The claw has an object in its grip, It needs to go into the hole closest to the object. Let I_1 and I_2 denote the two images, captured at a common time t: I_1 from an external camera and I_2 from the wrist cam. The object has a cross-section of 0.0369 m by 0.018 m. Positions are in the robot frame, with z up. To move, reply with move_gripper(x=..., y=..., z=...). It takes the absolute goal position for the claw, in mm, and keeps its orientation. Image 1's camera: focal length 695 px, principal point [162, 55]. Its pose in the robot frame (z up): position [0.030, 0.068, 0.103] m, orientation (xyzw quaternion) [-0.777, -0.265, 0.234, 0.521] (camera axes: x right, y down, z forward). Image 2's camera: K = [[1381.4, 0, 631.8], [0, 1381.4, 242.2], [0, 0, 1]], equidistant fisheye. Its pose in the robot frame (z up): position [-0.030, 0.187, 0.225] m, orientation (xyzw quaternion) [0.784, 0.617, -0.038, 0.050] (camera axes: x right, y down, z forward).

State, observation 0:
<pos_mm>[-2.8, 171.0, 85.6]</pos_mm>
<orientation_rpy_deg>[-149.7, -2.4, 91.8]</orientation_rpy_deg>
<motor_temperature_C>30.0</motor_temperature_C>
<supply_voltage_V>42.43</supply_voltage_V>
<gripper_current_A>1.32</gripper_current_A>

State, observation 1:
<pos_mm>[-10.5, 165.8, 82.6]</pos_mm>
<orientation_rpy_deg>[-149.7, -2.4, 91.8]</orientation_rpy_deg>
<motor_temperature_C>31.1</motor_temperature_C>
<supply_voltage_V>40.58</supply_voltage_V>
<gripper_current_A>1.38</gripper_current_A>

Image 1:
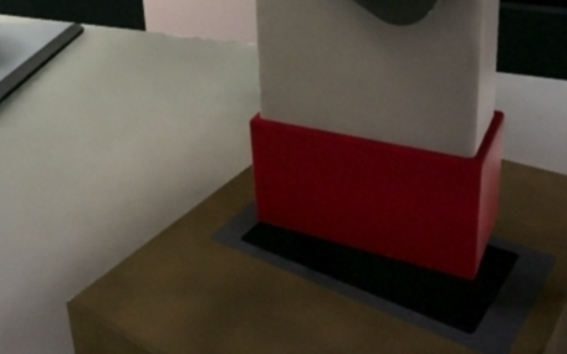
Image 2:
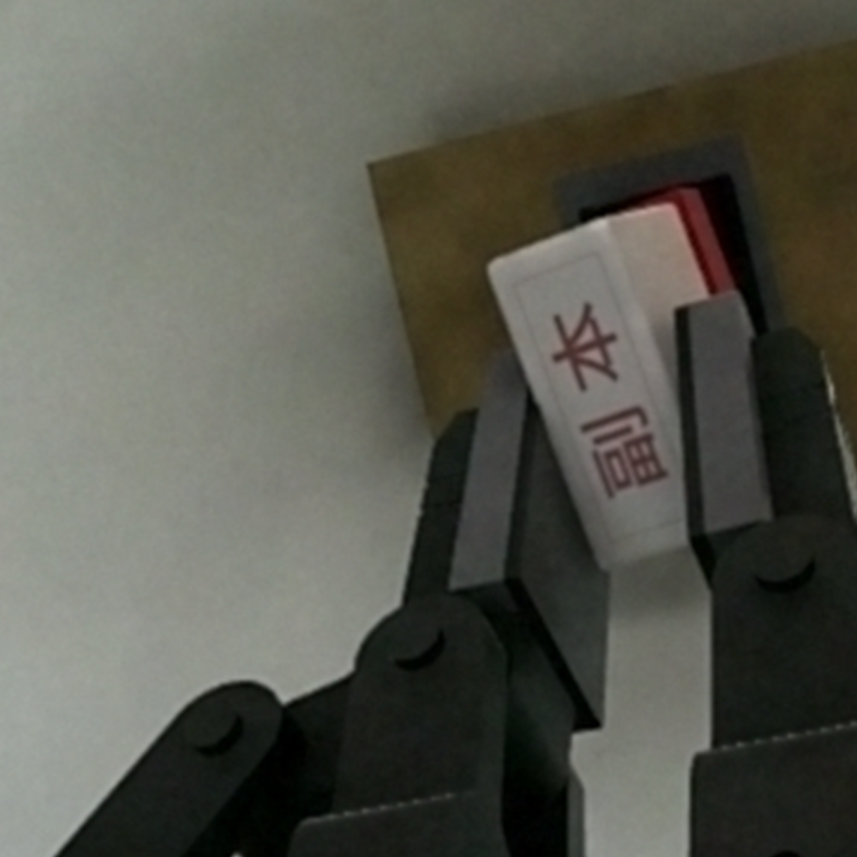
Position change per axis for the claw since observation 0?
[-7.7, -5.2, -3.0]

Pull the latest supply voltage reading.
40.58 V

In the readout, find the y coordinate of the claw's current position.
165.8 mm

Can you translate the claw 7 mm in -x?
move_gripper(x=-17.5, y=165.8, z=82.6)
